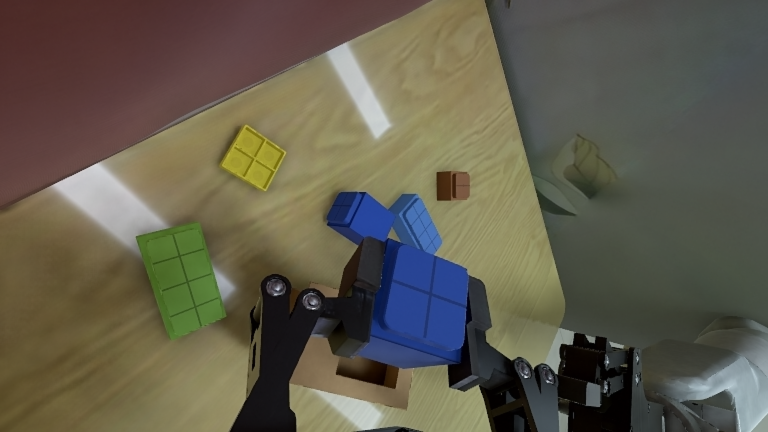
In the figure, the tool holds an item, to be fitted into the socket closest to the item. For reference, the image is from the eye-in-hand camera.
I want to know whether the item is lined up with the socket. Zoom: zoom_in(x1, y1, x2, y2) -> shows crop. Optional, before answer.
zoom_in(240, 230, 430, 420)
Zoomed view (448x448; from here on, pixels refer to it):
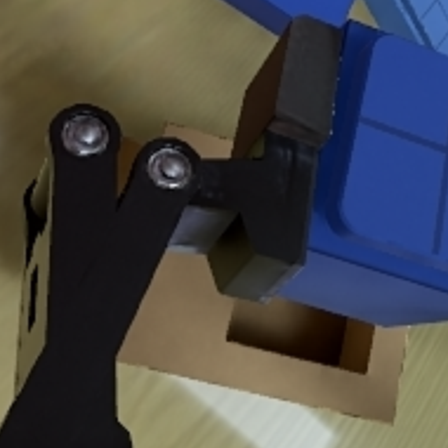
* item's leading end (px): (324, 208)
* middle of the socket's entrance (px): (313, 280)
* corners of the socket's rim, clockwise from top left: (263, 190), (393, 225), (366, 375), (224, 341)
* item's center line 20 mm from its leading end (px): (372, 186)
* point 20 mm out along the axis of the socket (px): (334, 277)
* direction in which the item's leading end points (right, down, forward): [-0.39, 0.43, 0.82]
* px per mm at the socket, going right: 4.2
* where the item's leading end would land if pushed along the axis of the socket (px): (271, 233)

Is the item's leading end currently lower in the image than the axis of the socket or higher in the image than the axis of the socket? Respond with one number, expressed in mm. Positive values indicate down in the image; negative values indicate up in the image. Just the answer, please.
-10

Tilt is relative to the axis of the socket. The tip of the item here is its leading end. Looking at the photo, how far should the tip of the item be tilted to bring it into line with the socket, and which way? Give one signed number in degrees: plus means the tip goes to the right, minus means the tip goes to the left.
8°

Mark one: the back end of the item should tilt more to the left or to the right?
left

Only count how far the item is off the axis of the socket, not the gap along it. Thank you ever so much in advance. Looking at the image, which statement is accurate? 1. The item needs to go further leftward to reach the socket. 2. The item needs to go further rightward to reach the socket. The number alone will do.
2

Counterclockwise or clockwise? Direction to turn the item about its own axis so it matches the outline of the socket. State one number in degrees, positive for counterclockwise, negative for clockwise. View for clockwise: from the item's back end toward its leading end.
+1

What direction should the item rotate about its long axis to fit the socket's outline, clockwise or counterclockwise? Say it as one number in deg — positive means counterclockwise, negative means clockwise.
+1

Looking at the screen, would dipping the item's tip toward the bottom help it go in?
No

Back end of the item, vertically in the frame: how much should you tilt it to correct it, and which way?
3°, down
